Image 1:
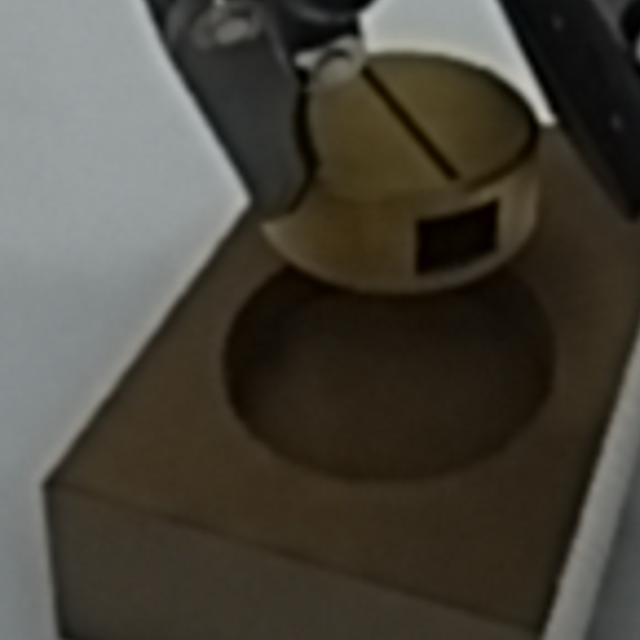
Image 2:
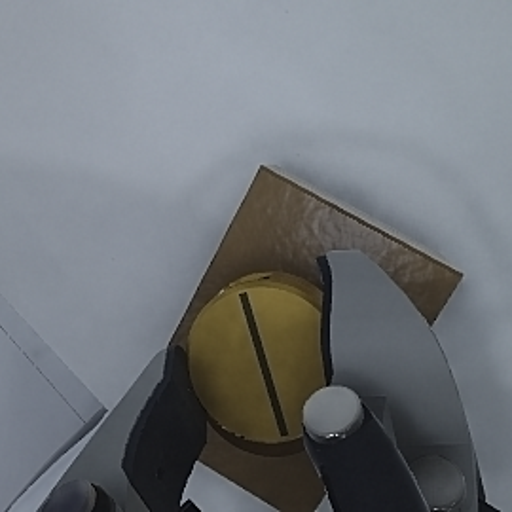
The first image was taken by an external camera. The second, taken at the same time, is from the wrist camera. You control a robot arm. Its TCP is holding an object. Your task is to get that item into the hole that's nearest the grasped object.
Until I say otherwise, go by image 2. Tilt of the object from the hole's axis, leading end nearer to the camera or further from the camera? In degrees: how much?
further, 4 deg
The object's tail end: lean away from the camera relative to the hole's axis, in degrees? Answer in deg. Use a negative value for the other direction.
-4
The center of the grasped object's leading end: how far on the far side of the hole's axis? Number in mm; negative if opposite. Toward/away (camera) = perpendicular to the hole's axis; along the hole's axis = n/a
-18
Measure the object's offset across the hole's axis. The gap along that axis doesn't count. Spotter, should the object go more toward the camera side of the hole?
No
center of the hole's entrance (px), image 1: (391, 346)
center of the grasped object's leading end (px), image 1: (399, 210)
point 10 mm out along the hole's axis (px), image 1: (391, 288)
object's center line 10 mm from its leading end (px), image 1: (400, 150)
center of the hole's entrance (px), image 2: (266, 385)
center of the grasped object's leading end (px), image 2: (272, 341)
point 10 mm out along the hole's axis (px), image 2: (260, 403)
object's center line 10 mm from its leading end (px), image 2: (267, 355)
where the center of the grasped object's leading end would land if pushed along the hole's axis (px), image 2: (277, 330)
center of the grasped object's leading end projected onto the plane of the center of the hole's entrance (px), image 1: (398, 257)
